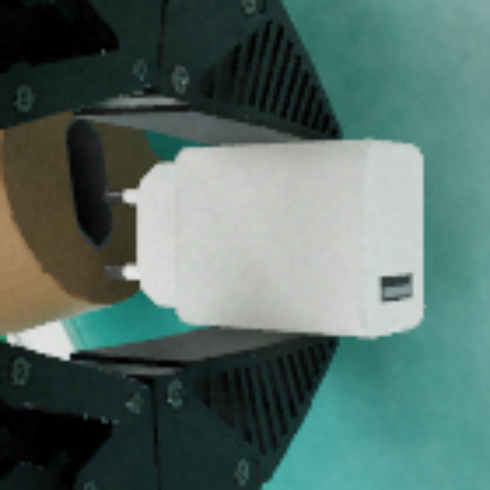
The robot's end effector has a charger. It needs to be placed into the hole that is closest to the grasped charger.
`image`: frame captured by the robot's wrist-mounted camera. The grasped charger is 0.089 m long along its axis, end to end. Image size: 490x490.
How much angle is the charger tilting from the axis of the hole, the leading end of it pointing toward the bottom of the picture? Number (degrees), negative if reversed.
-12
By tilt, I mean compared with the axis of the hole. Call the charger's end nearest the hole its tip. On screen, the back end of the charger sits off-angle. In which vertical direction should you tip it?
Up
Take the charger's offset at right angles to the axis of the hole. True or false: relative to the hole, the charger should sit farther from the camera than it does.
True
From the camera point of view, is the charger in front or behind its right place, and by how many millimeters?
In front, 6 mm
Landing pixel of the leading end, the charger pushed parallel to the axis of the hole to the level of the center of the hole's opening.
(92, 238)
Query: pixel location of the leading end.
(105, 233)
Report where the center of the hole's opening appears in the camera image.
(89, 180)
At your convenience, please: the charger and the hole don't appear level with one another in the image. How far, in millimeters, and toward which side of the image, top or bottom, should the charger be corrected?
Toward the top, 14 mm
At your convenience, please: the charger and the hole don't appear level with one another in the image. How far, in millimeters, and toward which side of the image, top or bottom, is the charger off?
Toward the bottom, 14 mm
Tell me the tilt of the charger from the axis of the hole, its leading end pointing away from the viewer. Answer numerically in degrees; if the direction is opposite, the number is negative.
11
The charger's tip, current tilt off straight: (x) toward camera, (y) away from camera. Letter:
y
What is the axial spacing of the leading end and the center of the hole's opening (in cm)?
0.5
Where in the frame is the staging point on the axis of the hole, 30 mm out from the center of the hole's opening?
(174, 147)
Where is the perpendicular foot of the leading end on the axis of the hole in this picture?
(102, 175)
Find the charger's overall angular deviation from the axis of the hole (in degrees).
16
